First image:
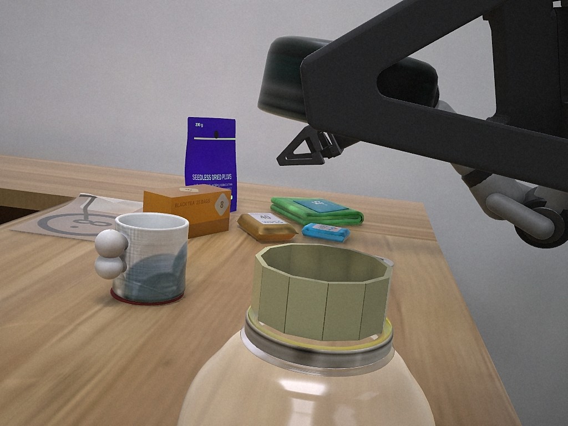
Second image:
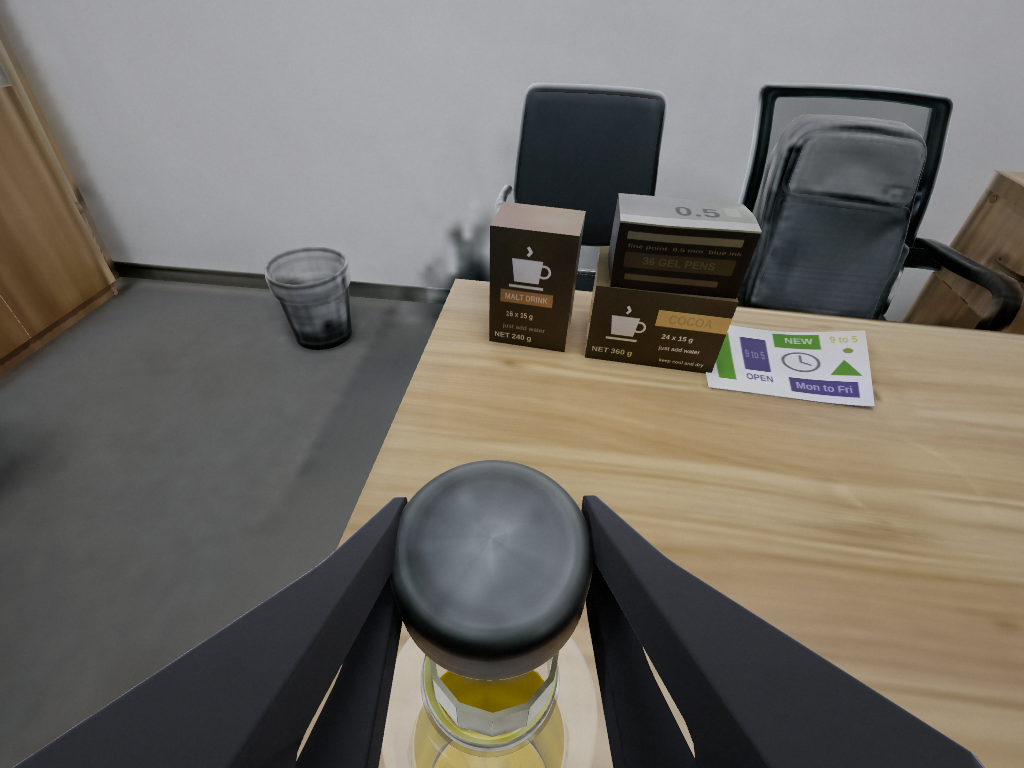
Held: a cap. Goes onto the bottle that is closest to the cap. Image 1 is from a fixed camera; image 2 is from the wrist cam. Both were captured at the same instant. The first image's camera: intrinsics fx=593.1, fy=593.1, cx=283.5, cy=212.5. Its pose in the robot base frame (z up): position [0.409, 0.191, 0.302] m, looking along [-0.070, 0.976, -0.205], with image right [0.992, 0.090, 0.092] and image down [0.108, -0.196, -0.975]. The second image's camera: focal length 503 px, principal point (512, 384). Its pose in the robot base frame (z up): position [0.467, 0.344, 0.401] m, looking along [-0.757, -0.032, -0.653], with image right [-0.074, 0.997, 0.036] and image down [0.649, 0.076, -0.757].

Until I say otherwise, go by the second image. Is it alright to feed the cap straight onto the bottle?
Not yet. Swing the cap's rear end 6° to the far side, pivoting on its lower end. Shift the cap 0.9 mm right. Then guide it straight on.
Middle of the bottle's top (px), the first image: (324, 261)
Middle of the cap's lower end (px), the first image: (340, 124)
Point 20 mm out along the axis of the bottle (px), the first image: (332, 186)
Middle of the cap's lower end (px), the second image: (492, 575)
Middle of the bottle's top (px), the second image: (494, 642)
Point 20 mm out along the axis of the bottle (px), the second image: (495, 607)
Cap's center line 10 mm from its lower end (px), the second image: (491, 556)
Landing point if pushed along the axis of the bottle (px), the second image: (490, 642)
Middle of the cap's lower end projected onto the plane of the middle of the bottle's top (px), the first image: (324, 262)

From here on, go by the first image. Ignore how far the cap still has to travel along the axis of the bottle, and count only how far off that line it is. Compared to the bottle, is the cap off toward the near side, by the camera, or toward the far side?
Toward the near side, 0.9 mm.

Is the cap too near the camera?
Yes

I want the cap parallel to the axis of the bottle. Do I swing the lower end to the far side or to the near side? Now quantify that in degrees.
1° to the near side
